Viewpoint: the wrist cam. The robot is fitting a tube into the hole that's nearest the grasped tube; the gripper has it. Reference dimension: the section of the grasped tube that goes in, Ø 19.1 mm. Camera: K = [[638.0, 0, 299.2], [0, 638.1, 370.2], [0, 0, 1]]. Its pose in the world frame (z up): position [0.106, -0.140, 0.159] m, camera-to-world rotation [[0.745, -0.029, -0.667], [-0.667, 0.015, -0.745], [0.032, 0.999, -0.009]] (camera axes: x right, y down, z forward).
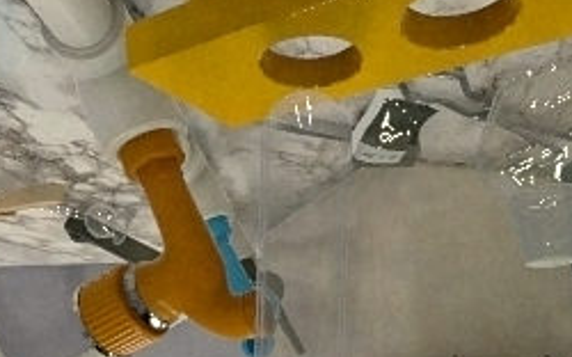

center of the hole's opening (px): (311, 64)
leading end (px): (308, 94)
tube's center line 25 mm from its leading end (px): (304, 212)
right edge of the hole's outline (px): (363, 61)
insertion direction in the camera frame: [-0.03, -1.00, 0.01]
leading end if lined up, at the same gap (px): (311, 92)
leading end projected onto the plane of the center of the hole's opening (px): (307, 65)
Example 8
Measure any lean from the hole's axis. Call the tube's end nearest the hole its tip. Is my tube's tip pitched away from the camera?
No.
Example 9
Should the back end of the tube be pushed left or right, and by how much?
Right, 4°
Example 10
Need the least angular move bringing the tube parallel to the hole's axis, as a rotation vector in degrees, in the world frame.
[-1, 6, 0]
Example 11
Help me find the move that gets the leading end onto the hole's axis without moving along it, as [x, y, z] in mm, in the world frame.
[1.0, 0.0, 0.0]
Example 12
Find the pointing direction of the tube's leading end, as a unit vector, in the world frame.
[0.10, 0.02, -0.99]
